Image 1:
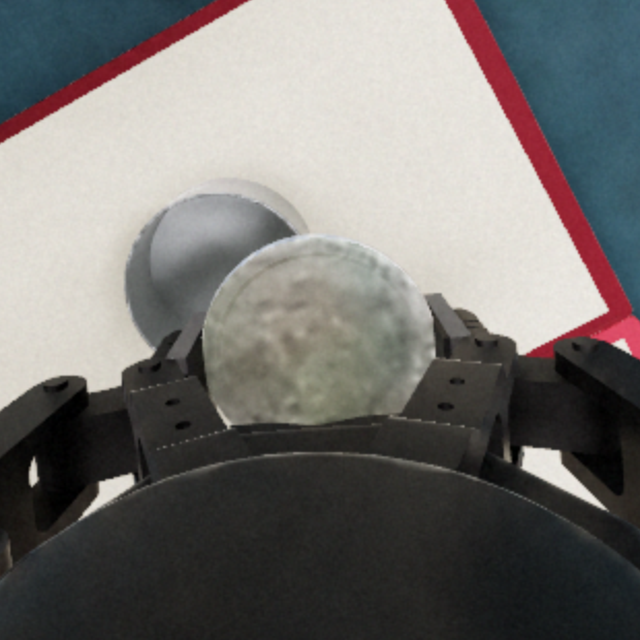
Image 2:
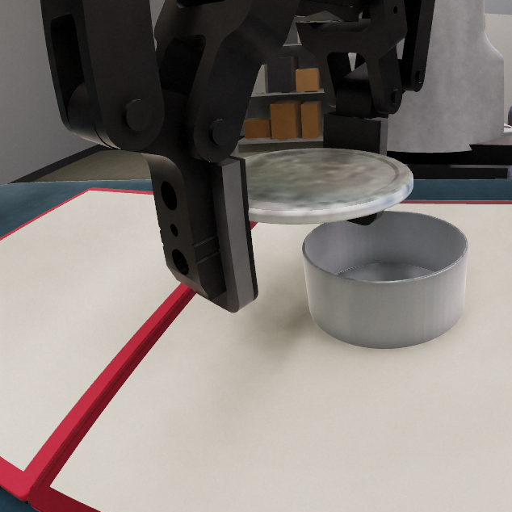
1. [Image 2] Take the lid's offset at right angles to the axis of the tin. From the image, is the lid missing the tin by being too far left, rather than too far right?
Yes
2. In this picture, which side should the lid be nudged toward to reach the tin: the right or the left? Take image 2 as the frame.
It should be nudged toward the right.
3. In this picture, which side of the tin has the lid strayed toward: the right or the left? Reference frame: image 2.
It has strayed toward the left.
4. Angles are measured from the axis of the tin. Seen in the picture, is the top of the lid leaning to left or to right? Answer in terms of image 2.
right
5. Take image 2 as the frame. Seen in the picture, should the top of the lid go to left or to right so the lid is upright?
left
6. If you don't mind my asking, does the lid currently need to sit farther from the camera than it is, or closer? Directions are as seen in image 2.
farther
